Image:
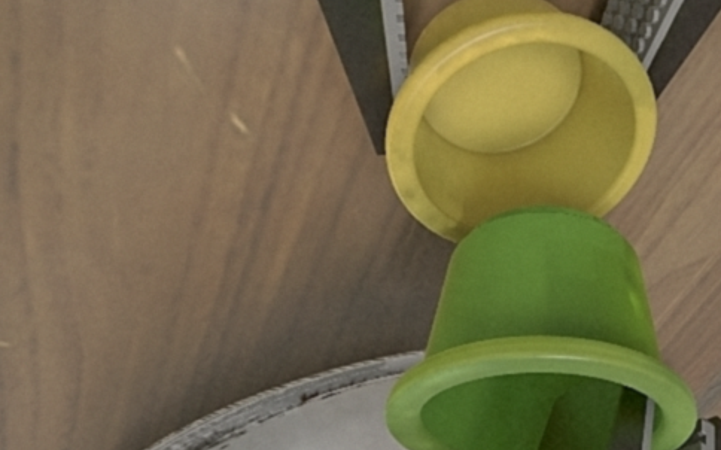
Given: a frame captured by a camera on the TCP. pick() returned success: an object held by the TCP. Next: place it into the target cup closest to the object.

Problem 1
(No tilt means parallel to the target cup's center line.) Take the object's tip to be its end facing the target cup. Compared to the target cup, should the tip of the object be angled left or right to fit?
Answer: Left.
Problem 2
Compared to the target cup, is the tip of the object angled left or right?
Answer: Right.
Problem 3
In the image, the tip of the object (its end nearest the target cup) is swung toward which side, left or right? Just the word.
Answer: right
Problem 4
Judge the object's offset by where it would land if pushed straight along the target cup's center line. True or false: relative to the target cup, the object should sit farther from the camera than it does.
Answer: False
